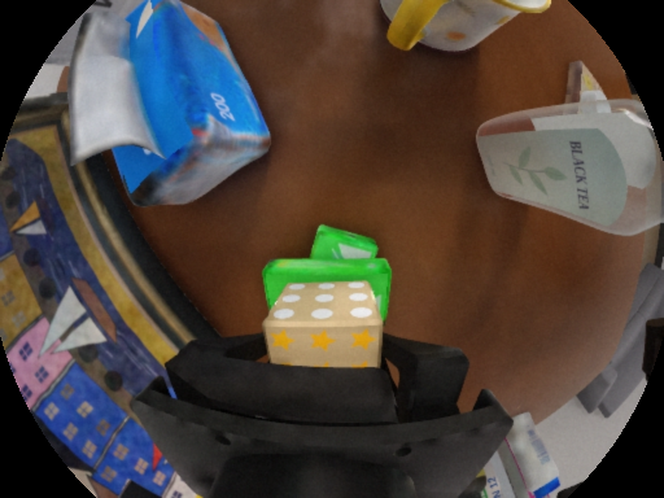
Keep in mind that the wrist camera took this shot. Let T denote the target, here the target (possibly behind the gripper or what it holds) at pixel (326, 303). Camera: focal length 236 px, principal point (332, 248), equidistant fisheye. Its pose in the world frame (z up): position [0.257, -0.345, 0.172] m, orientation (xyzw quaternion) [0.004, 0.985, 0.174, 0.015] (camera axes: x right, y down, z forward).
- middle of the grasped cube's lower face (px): (329, 318)
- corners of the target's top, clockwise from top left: (262, 272), (391, 271), (384, 329), (272, 328)
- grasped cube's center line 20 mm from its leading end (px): (327, 334)
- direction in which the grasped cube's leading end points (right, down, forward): [0.04, -0.20, 0.98]
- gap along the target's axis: 5.3 mm
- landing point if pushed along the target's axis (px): (329, 313)

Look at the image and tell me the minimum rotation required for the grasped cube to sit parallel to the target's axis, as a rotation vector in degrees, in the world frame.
[-8, 0, 0]

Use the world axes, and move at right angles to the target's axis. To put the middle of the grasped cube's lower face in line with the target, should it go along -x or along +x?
+x

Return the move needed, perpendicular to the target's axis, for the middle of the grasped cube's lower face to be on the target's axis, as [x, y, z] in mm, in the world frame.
[1.7, -8.3, 0.0]

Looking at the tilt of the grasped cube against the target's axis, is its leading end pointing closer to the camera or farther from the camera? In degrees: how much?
8° farther

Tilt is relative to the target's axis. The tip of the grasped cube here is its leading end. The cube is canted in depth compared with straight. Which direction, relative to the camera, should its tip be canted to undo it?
Toward the camera

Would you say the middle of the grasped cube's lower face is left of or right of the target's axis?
right

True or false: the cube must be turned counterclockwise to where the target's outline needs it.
False

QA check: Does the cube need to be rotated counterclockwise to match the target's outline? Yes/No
No

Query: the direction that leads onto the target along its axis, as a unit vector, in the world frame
[0.00, 0.00, -1.00]

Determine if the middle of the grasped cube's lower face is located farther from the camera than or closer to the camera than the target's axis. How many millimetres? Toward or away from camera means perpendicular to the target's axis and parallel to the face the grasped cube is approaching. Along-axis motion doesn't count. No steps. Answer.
8.1 mm farther

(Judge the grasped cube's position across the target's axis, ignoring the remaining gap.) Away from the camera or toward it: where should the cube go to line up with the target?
Toward it
